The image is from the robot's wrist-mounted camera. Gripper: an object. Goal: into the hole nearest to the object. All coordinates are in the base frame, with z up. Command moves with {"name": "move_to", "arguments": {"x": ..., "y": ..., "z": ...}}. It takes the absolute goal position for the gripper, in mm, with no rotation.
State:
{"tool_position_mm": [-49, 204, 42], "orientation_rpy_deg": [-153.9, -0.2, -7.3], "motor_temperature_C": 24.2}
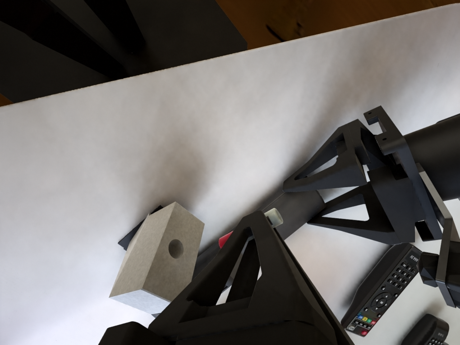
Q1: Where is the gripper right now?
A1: [-49, 204, 42]
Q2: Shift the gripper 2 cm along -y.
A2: {"name": "move_to", "arguments": {"x": -49, "y": 184, "z": 42}}
